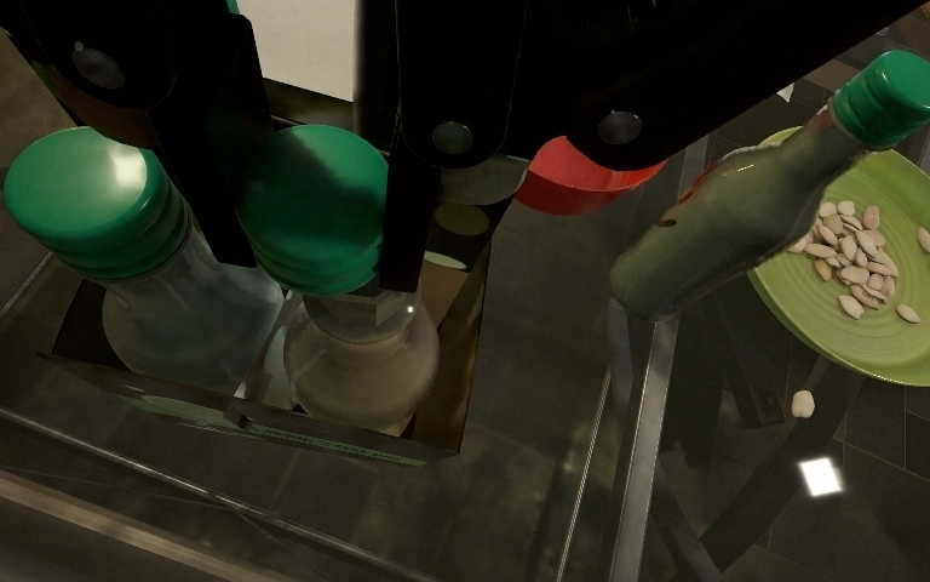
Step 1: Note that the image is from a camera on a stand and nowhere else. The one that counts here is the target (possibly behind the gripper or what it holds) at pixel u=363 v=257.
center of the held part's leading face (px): [324, 234]
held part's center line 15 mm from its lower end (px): [317, 190]
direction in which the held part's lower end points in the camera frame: [-0.18, 0.37, 0.91]
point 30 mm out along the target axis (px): [362, 163]
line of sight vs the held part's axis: 28°
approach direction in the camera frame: [-0.18, 0.38, 0.91]
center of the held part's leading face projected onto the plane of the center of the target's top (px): [326, 243]
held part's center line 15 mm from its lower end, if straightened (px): [318, 189]
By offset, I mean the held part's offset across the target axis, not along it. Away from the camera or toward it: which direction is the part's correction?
Toward the camera.
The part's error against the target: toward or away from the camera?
Away
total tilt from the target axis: 1°
